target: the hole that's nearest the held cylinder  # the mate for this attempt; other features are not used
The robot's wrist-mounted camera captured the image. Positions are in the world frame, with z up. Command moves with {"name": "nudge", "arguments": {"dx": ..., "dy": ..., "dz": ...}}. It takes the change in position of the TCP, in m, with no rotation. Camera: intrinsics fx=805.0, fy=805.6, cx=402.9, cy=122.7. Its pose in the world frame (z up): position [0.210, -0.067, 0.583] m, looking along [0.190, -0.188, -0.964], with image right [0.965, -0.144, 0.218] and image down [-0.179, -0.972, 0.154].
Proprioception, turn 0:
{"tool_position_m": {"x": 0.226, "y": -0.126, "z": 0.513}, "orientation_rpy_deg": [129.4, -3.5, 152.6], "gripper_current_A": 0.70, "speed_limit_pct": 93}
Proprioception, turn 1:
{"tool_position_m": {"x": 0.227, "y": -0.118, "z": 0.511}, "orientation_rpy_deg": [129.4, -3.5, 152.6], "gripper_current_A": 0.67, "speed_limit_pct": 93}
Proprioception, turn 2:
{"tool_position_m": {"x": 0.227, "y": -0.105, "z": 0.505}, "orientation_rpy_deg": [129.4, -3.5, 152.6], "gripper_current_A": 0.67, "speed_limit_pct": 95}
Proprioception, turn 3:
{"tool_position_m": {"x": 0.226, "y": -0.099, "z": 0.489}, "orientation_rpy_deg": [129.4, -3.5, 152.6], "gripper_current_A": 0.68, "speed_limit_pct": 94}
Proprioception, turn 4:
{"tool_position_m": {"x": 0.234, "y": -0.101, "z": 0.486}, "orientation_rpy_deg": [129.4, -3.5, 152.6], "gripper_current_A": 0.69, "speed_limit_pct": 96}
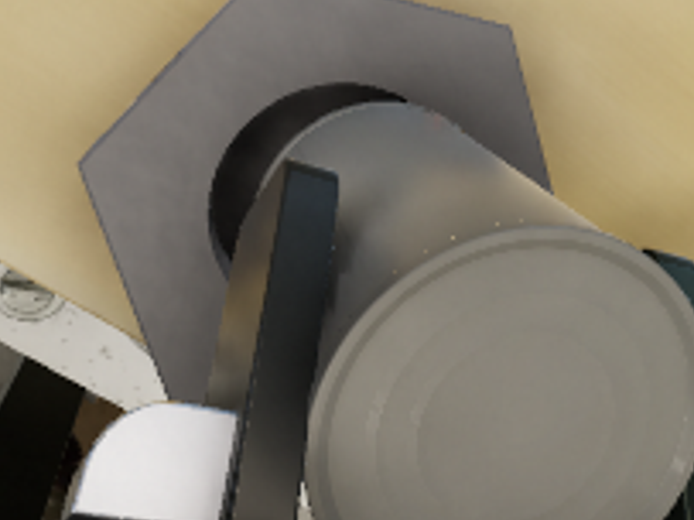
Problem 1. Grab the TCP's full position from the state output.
{"x": 0.234, "y": -0.101, "z": 0.486}
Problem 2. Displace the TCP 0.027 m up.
{"name": "nudge", "arguments": {"dx": 0.000, "dy": 0.000, "dz": 0.027}}
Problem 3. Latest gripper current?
0.69 A
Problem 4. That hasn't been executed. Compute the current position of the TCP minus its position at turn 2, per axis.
{"x": 0.007, "y": 0.004, "z": -0.019}
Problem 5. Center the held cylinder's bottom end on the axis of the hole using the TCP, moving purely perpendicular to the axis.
{"name": "nudge", "arguments": {"dx": -0.005, "dy": 0.002, "dz": 0.000}}
